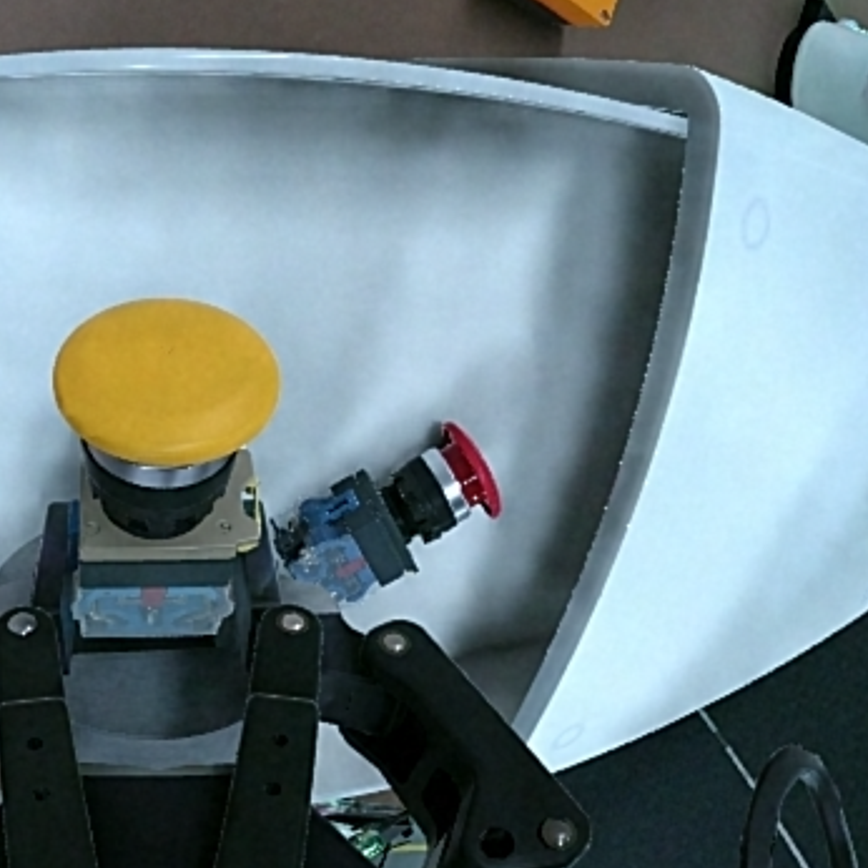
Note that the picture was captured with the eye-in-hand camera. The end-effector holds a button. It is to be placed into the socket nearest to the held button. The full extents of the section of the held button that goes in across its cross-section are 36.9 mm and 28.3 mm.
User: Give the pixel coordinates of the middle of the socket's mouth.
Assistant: (147, 605)
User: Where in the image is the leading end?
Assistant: (147, 591)
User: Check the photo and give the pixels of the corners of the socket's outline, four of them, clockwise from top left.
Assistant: (66, 568), (213, 562), (237, 645), (69, 654)
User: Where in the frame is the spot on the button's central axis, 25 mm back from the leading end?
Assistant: (151, 536)
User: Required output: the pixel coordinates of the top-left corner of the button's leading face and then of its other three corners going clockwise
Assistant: (84, 545), (205, 543), (214, 639), (82, 641)
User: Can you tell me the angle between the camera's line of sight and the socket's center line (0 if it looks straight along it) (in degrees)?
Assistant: 46
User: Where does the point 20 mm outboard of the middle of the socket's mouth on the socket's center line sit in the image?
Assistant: (151, 545)
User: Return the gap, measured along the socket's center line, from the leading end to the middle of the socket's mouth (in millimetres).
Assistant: 4.6
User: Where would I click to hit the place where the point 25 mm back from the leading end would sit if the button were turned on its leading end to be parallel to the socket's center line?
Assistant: (152, 511)
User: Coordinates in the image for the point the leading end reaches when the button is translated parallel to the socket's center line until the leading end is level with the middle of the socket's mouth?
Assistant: (146, 604)
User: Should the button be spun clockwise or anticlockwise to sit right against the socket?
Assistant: anticlockwise
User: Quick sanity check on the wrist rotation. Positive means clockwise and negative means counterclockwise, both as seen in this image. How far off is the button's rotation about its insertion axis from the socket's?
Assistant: 4°
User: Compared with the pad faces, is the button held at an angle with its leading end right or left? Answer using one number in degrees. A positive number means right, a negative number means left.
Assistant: -2
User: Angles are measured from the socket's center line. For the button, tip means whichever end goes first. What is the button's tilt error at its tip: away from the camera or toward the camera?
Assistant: The tip is off by 18° away from the camera.
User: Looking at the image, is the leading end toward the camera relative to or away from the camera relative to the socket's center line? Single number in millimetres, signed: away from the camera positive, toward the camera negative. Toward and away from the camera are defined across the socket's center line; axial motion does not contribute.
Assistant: 0.4
